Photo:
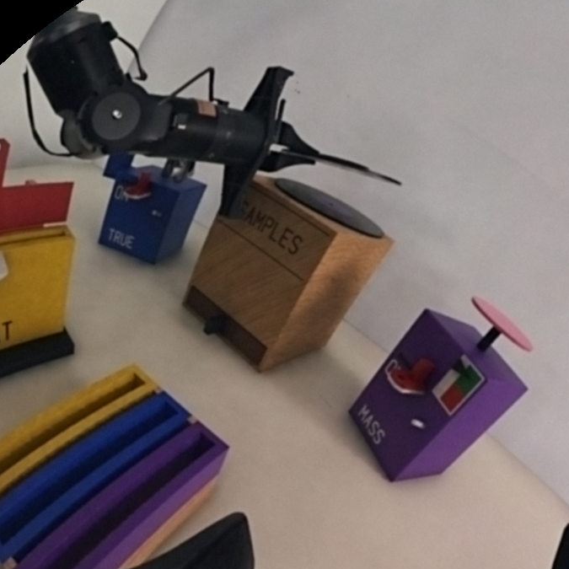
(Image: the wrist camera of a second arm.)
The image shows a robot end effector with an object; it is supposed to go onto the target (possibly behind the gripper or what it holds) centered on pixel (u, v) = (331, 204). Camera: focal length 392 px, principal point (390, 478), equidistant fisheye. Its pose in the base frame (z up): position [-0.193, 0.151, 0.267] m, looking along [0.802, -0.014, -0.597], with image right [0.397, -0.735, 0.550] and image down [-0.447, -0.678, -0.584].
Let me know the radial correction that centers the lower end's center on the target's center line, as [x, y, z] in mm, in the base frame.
[-3.7, -19.9, 0.0]
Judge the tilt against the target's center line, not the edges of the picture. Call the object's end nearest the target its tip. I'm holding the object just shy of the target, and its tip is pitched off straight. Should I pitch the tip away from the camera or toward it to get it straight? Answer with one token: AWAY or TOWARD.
AWAY
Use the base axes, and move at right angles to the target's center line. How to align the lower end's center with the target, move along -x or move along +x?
-x
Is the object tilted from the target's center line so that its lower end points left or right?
right
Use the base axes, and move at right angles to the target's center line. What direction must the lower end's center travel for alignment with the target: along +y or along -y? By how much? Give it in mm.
19.9 mm -y
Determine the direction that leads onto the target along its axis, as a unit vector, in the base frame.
[0.00, 0.00, -1.00]
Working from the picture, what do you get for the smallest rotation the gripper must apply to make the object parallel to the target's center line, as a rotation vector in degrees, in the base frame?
[13, 2, 0]
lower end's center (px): (341, 167)
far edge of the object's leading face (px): (342, 168)
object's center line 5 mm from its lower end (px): (343, 163)
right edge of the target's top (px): (384, 233)
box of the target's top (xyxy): [275, 177, 384, 236]
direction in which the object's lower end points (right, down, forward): [-0.36, 0.70, 0.62]
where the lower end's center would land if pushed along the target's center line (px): (321, 197)
